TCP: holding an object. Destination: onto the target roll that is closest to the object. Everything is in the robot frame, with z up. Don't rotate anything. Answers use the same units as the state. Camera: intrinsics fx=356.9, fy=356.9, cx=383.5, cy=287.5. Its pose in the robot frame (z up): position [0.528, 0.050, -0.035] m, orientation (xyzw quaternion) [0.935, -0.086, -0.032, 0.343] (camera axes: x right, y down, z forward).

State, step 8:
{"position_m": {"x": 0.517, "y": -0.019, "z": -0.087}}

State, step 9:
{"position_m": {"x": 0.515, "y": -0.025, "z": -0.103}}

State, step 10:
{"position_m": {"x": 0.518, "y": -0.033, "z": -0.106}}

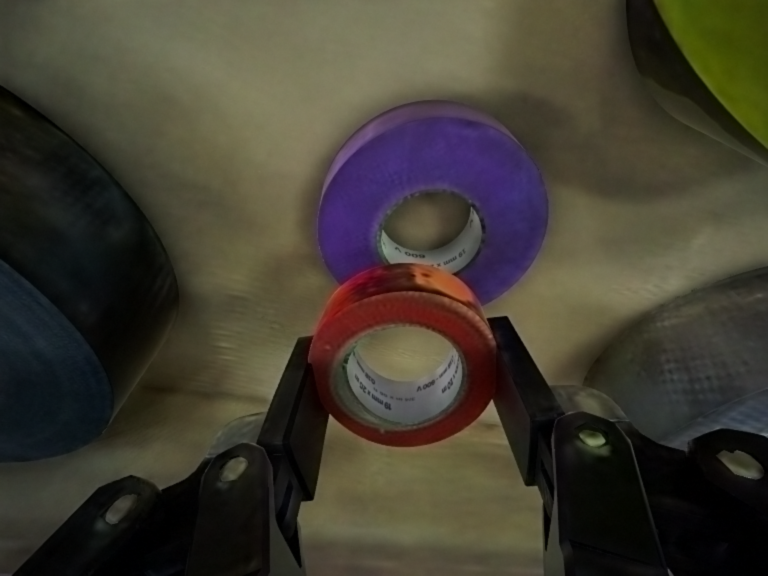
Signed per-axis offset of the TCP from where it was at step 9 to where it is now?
{"x": 0.003, "y": -0.008, "z": -0.003}
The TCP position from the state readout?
{"x": 0.518, "y": -0.033, "z": -0.106}
